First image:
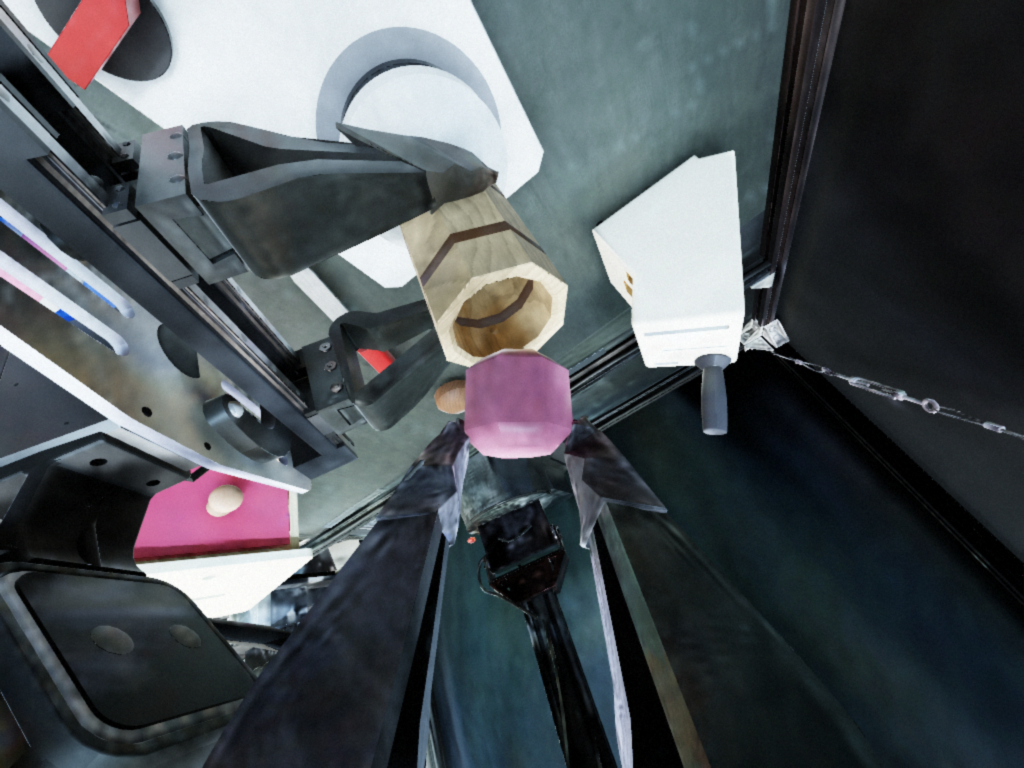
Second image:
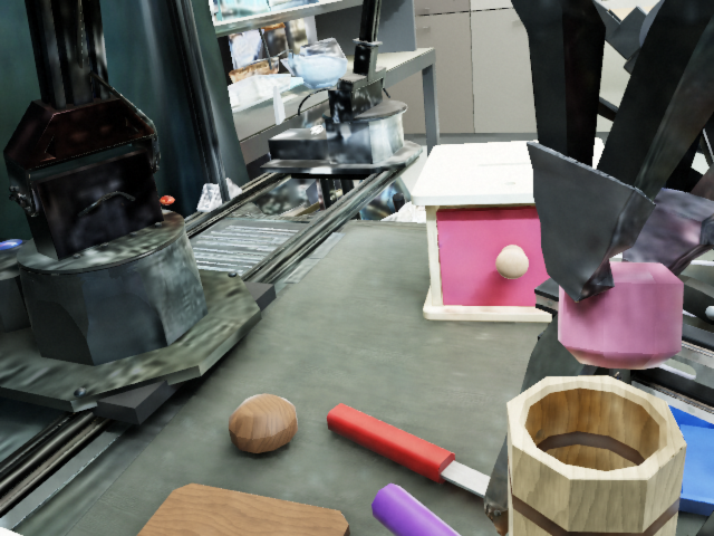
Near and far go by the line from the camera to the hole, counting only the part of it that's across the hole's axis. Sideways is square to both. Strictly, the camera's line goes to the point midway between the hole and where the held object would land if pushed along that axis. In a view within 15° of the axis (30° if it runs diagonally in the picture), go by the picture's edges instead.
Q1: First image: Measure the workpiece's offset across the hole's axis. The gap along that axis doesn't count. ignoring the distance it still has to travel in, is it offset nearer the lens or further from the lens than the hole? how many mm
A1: nearer the lens, 4.4 mm
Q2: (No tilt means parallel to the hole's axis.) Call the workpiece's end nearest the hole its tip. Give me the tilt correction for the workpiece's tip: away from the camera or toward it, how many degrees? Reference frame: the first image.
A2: Away from the camera, 8°
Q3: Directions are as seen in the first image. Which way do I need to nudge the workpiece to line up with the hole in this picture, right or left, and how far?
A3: Right, 2.6 mm
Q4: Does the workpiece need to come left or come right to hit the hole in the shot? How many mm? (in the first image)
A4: Right, 2.6 mm
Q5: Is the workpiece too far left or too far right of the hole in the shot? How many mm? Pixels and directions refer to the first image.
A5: Left, 2.6 mm
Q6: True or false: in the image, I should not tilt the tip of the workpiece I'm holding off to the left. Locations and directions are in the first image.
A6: False
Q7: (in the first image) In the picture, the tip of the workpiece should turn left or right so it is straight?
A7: left
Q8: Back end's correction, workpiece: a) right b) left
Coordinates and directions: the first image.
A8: a
